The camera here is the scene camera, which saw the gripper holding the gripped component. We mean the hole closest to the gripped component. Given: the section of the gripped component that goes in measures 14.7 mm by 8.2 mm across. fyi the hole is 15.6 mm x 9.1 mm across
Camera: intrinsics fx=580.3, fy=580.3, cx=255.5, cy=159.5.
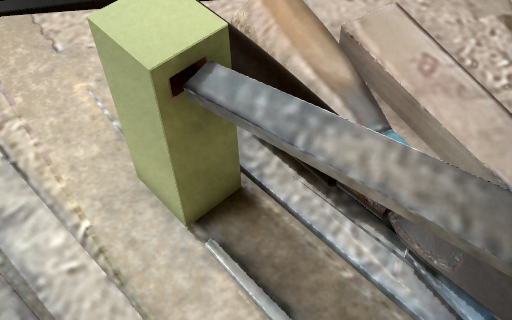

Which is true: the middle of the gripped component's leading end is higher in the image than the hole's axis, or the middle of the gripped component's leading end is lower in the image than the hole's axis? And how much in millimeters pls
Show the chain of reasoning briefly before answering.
Leading end at (197, 78), hole at (189, 77)
Gap along the axis ≈ 2.3 mm
Pushed straight in, it lands at (192, 75)
Its miss has a component of 3.7 px up in the image
Scale that way ≈ 2.89 px/mm
Offset = 3.7 / 2.89 = 1.3 mm
So: Higher, 1.3 mm
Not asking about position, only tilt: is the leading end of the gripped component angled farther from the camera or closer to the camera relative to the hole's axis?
Closer
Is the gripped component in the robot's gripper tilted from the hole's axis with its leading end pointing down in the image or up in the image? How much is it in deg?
Down, 11 degrees
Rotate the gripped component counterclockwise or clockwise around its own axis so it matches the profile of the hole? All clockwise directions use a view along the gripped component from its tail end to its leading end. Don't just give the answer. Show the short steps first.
Across its leading end, its midline runs from (185, 92) to (208, 65)
Matched to the hole, that would run from (184, 90) to (209, 67)
So it's rolled about 12° counterclockwise
So: Clockwise
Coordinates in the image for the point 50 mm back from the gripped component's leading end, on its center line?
(320, 138)
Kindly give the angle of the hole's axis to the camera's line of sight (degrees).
51 degrees
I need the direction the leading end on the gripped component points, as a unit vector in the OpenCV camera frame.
[-0.81, -0.43, 0.41]
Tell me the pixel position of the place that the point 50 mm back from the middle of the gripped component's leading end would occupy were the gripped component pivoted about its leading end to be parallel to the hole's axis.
(299, 161)
